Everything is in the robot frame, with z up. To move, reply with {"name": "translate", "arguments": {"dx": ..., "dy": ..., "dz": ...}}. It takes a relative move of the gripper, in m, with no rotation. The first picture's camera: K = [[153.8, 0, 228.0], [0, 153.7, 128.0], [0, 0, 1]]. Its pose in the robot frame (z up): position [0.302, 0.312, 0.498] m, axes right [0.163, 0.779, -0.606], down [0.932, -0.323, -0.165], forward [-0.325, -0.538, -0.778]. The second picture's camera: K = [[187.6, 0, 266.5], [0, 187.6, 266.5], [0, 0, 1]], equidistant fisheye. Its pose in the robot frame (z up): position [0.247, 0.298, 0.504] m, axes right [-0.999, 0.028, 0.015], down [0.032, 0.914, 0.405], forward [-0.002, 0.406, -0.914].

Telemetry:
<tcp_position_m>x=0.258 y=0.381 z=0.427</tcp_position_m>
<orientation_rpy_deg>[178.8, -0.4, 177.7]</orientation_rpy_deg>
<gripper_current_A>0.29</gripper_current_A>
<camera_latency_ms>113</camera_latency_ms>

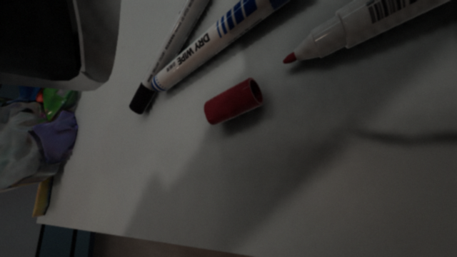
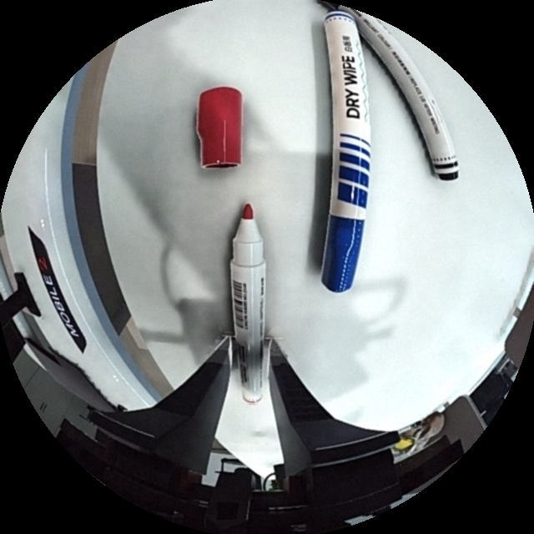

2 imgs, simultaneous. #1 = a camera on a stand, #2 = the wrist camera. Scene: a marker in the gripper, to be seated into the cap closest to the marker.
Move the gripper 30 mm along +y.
{"name": "translate", "arguments": {"dx": 0.000, "dy": 0.030, "dz": 0.000}}
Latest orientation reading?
[178.8, -0.4, 177.7]
